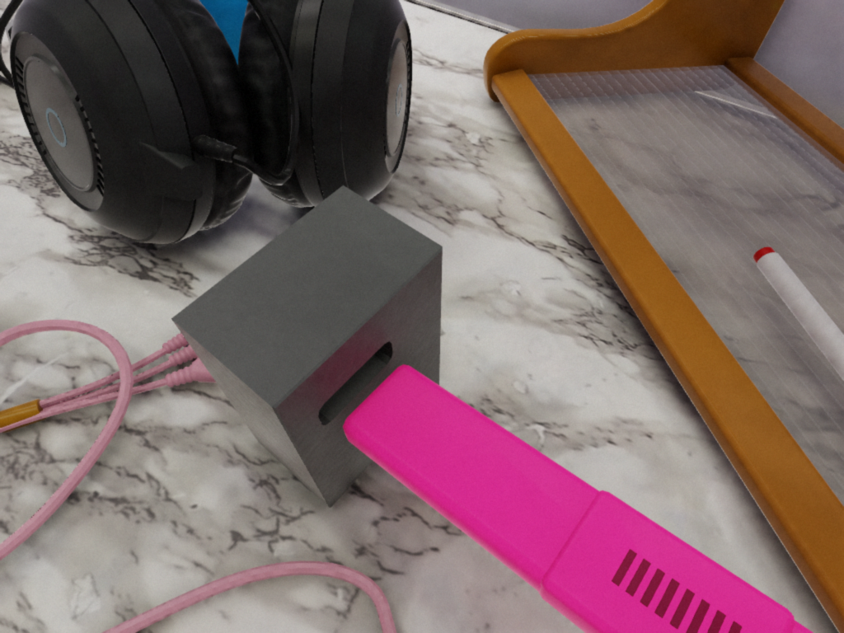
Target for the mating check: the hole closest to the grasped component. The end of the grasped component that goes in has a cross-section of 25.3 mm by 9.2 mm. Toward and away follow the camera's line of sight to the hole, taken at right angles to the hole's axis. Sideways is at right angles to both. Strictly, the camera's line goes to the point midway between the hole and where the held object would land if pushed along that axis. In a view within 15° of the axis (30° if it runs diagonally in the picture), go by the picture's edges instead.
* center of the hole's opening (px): (357, 382)
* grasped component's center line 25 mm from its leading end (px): (447, 451)
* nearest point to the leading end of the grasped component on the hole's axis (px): (367, 390)
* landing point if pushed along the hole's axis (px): (363, 389)
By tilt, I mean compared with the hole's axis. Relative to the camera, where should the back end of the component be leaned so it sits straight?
Away from the camera
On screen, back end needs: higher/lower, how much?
Lower, 2°
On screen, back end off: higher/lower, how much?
Higher, 2°
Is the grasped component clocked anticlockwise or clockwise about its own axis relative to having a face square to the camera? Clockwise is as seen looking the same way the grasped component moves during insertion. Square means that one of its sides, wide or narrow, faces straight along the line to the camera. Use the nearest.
clockwise
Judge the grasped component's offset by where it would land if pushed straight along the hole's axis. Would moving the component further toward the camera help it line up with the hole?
Yes
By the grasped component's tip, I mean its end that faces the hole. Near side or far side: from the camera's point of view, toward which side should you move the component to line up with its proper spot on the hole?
Near side
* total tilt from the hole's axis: 6°
